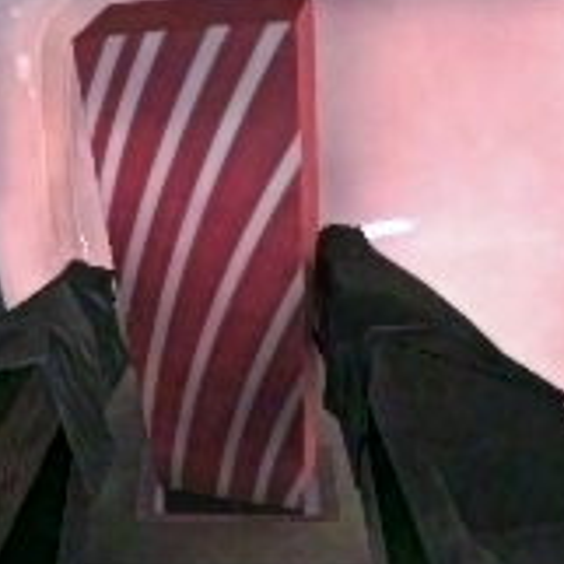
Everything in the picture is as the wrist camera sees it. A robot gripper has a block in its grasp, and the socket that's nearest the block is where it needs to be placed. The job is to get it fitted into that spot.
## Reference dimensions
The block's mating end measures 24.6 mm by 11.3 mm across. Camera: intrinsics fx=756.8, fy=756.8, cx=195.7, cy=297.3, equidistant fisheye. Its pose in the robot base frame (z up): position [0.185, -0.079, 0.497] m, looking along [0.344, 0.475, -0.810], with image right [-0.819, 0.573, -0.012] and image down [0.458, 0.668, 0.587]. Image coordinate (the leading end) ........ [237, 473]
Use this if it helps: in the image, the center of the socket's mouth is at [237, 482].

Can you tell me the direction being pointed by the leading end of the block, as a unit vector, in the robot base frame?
[0.48, 0.88, -0.04]
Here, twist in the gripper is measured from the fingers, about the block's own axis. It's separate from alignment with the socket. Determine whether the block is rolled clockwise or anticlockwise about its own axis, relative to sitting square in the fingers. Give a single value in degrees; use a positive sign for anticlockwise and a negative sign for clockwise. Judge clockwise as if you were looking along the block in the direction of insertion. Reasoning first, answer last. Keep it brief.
Across its leading end, its midline runs from [168, 462] to [310, 483]
Square in the fingers, that would run from [165, 476] to [311, 468]
So it's rolled about 15° clockwise
So: -15
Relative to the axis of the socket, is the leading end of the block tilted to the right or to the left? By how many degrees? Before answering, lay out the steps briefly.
Leading end at [237, 473]
50 mm back along its center line: [208, 216]
If it were straight, that would be at [250, 207]
The difference has a component of 40.7 px to the left
At about 8.05 px/mm, that's 40.7 / 8.05 = 5.1 mm
Its back end leans asin(5.1 / 50) = 6° that way, so its leading end points to the right
So: right, 6°
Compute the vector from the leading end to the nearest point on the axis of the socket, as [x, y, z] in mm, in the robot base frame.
[0.0, 0.0, 0.4]
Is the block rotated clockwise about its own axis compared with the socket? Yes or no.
yes
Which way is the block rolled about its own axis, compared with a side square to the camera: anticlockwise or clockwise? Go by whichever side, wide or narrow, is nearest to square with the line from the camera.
clockwise
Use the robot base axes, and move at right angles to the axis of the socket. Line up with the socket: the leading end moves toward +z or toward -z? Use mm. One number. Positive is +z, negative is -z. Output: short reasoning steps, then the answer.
Move to the right ≈ 0.0 mm, along [-0.82, 0.57, 0.07]
Move further from the camera ≈ -0.4 mm, along [-0.06, 0.04, -1.00]
z: 0.0 × 0.07 + -0.4 × -1.0 = 0.4 mm
So: 0.4
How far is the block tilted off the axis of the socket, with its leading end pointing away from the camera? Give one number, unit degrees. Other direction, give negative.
3
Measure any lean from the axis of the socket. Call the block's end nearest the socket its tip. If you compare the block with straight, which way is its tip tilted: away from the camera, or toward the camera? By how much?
Away from the camera, 3 degrees
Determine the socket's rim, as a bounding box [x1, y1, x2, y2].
[154, 451, 321, 513]
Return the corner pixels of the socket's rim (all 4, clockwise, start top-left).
[159, 451], [314, 452], [321, 513], [154, 513]
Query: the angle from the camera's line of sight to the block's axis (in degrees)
39°
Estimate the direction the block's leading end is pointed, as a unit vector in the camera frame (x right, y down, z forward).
[0.11, 0.78, 0.61]
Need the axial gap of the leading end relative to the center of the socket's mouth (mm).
1.9 mm
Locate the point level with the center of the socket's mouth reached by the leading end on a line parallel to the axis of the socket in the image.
[237, 480]
